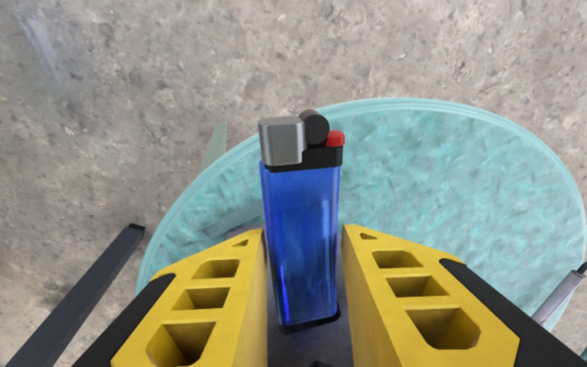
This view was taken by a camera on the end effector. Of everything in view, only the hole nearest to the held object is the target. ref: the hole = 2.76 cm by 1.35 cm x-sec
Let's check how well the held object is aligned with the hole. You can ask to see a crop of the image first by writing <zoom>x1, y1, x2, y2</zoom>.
<zoom>100, 17, 450, 367</zoom>
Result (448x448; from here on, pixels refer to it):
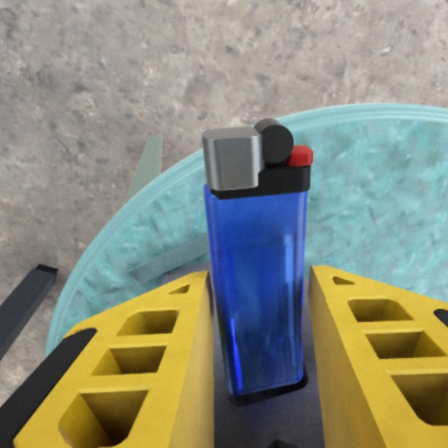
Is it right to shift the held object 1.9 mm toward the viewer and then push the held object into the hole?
Not yet. That move goes the wrong way. Tilt the held object's tail end 12.0 degrees to the left and 3.3 degrees away from the viewer, pivoting on its leading end. Roll it 3.4 degrees clockwise, as seen from its tail end. Move the held object 1.9 mm away from the viewer. Then guide it straight in.
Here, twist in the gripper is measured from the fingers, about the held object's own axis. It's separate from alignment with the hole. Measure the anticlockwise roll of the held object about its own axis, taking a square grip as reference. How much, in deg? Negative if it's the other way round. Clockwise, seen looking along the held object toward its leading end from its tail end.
7.9
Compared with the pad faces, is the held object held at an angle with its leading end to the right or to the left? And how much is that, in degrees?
0.3 degrees left
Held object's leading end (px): (263, 376)
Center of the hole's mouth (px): (266, 381)
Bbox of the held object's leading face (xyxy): [225, 358, 302, 396]
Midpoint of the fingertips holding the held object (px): (260, 278)
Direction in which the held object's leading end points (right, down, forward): [0.04, 0.90, 0.44]
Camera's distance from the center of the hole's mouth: 12.7 cm
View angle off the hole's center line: 39.1 degrees
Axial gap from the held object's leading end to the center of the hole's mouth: 5.0 mm
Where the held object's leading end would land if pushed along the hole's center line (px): (267, 386)
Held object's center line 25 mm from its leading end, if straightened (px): (243, 319)
